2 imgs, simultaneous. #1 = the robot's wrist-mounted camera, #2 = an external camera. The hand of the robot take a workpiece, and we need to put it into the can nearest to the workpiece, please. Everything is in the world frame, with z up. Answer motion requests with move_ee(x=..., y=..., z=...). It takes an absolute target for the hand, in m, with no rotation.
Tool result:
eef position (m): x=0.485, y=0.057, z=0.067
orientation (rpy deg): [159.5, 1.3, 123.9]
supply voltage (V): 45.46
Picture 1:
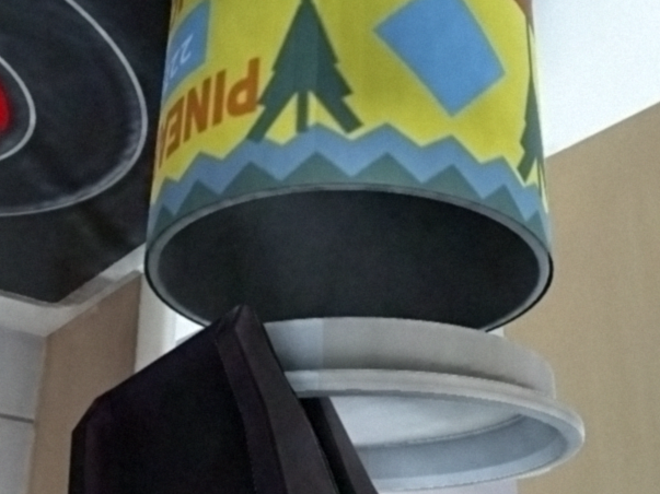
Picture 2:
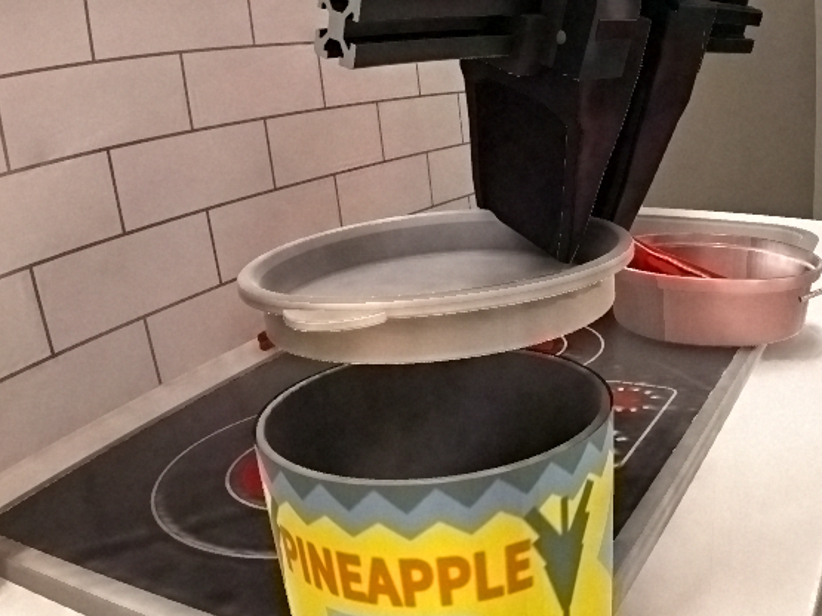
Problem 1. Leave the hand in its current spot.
move_ee(x=0.485, y=0.057, z=0.067)
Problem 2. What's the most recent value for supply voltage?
45.46 V
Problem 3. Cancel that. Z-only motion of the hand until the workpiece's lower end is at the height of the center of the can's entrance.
move_ee(x=0.485, y=0.057, z=0.049)
